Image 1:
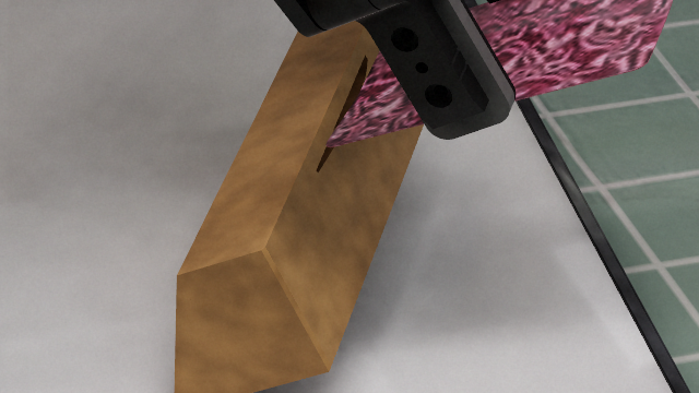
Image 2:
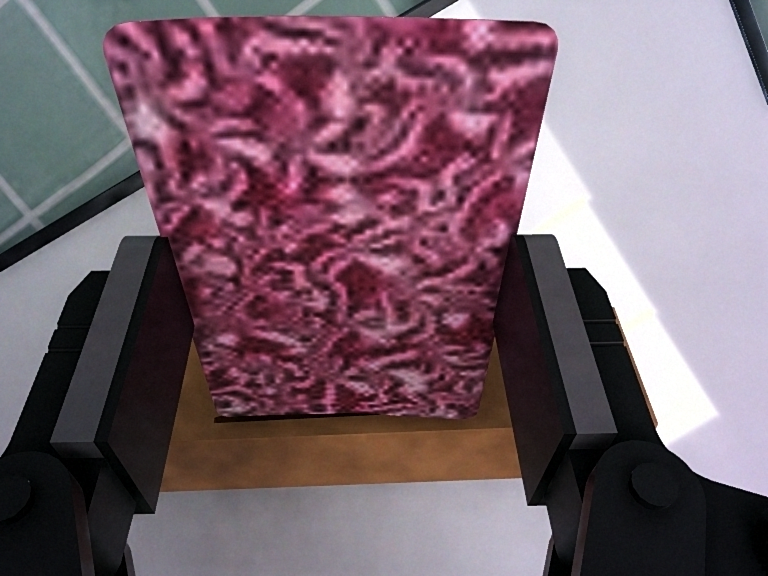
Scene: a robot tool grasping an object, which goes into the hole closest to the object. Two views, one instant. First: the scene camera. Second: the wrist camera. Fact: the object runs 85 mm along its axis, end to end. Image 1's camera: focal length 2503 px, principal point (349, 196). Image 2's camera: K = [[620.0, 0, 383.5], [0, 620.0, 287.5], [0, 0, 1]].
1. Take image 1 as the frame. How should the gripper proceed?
Swing the object's back end 3.7° farther from the camera, pivoting on its leading end. Shift the object 4.7 mm down in the image and 5.7 mm farther from the camera. Then guide it straight in.
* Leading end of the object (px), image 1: (356, 94)
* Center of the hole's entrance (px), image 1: (345, 117)
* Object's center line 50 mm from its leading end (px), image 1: (534, 43)
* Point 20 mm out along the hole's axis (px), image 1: (415, 94)
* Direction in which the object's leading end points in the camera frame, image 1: [-0.86, 0.22, 0.46]
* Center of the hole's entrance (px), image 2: (337, 409)
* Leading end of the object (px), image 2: (348, 415)
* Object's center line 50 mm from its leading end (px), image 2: (342, 241)
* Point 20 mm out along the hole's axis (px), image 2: (327, 355)
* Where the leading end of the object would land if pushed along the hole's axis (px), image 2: (351, 433)
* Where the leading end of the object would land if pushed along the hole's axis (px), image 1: (331, 102)

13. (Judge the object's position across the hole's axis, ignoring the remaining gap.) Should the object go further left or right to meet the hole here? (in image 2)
left
